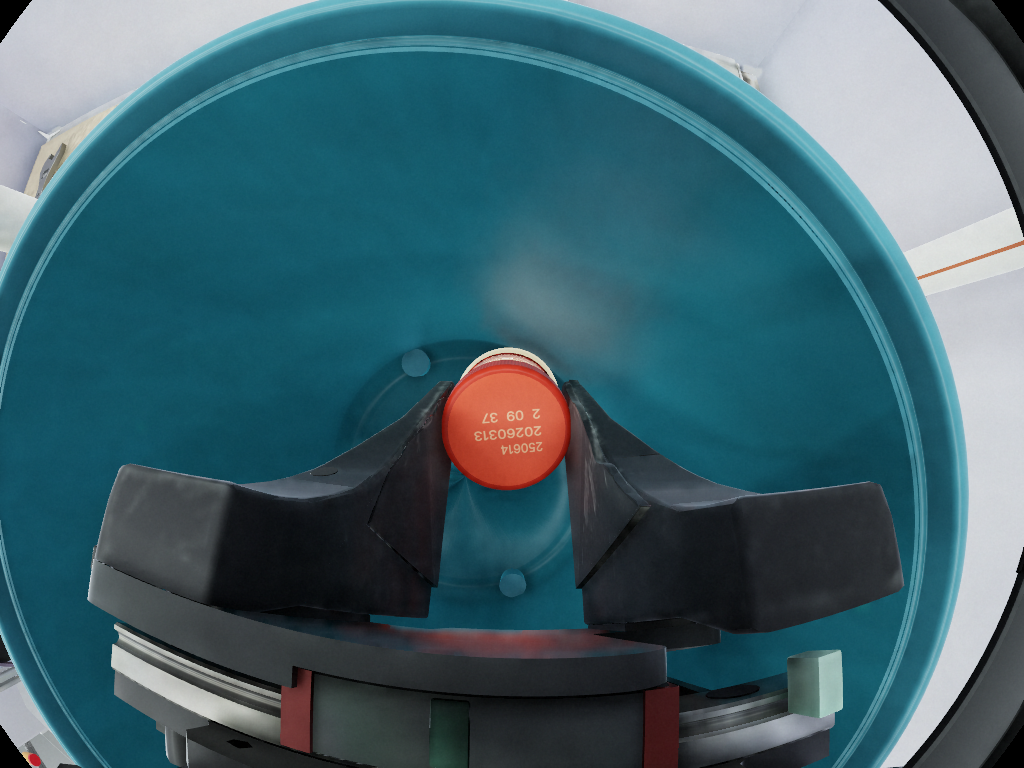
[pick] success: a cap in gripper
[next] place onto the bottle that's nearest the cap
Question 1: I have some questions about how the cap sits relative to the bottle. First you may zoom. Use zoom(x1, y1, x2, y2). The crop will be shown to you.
zoom(430, 280, 680, 530)
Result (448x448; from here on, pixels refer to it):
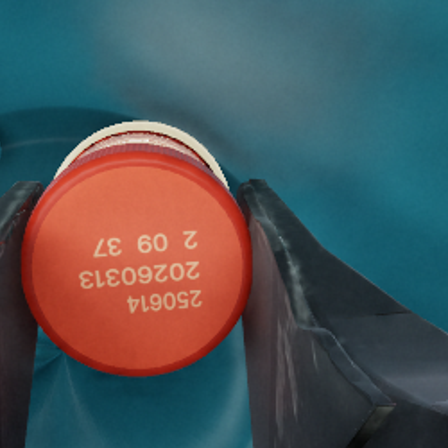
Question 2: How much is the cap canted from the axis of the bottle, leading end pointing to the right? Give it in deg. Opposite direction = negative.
-0.5
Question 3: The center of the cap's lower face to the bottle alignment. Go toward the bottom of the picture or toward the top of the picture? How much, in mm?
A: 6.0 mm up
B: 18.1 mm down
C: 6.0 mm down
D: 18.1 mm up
A
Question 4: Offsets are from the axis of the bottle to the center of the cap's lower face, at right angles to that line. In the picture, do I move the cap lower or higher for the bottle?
Move it higher in the picture.
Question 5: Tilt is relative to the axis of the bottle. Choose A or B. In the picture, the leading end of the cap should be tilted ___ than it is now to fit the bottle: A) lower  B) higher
A
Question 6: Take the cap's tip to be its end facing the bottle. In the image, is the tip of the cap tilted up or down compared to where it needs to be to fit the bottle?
up
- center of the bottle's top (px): (138, 219)
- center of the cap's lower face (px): (137, 253)
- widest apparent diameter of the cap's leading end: 221 px
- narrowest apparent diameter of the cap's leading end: 212 px
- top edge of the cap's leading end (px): (137, 142)
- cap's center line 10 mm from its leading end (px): (137, 268)
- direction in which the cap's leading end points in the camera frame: [-0.02, -0.17, 0.99]
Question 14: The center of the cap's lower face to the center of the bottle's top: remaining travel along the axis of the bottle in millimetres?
Hard to tell from nearly end-on: roughly 12 to 30 mm. A look from the side would settle it.
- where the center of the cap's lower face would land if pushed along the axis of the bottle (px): (137, 247)
